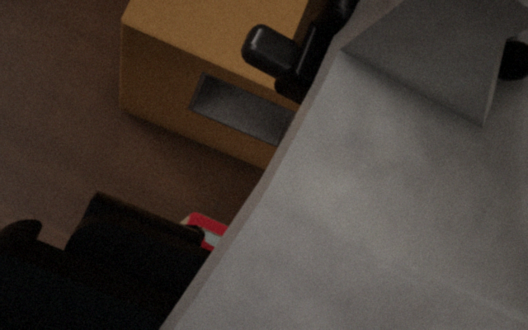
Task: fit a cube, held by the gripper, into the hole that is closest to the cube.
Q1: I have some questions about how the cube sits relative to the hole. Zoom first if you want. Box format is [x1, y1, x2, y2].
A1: [100, 20, 410, 330]
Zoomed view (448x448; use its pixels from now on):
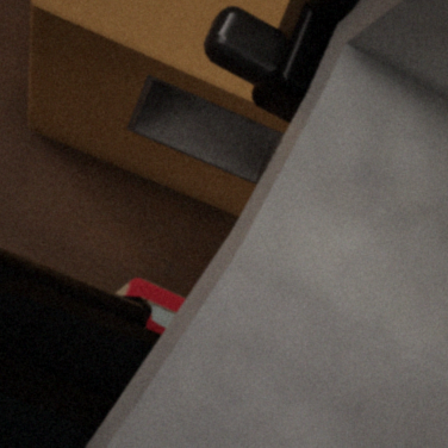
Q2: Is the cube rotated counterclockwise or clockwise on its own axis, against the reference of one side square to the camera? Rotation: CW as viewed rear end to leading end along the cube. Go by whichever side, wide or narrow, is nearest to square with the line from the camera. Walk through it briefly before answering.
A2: Across its leading end, its midline runs from (115, 288) to (231, 340)
Square to the camera, that would run from (113, 292) to (235, 337)
So it's rolled about 13° clockwise
Answer: clockwise
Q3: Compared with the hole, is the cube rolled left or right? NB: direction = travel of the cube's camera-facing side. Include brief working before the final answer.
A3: Across its leading end, its midline runs from (115, 288) to (231, 340)
Matched to the hole, that would run from (114, 290) to (233, 339)
So it's rolled about 5° right
Answer: right
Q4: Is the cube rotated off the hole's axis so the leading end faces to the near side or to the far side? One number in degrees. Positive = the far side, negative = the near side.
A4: 8
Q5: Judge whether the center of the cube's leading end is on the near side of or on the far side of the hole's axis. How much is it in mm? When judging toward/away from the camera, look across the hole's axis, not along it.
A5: 19.0 mm to the far side
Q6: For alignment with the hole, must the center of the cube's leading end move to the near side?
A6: yes
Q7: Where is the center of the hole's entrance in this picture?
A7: (209, 136)
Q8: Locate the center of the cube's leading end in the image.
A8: (174, 315)
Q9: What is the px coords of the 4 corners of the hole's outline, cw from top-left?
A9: (153, 79), (298, 143), (255, 182), (132, 130)
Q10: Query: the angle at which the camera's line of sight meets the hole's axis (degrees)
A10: 69
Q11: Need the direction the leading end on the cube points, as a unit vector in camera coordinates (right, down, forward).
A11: [0.31, -0.86, 0.42]
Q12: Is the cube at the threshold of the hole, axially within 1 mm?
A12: no
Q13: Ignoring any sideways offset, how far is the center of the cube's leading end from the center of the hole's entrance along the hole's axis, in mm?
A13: 36.6 mm
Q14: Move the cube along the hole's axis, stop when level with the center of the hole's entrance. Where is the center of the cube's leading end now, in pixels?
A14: (227, 173)
